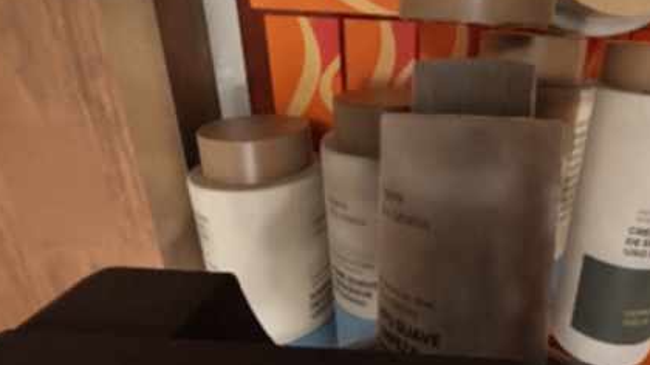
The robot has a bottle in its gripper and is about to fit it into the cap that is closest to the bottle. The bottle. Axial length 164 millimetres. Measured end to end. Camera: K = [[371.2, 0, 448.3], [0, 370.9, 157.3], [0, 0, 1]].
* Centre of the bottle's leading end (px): (474, 67)
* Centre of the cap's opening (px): (475, 23)
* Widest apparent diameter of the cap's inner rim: 137 px
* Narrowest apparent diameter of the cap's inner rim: 1 px
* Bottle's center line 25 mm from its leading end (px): (470, 144)
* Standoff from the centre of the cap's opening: 13 mm
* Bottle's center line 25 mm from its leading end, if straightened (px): (469, 141)
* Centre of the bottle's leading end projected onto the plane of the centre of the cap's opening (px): (476, 24)
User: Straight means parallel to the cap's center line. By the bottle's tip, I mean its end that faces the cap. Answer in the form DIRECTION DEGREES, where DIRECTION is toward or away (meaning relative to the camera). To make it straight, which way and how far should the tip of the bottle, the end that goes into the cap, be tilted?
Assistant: toward 12
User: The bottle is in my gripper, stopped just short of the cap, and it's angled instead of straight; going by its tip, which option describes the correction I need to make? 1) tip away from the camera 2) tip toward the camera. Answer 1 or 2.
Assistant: 2
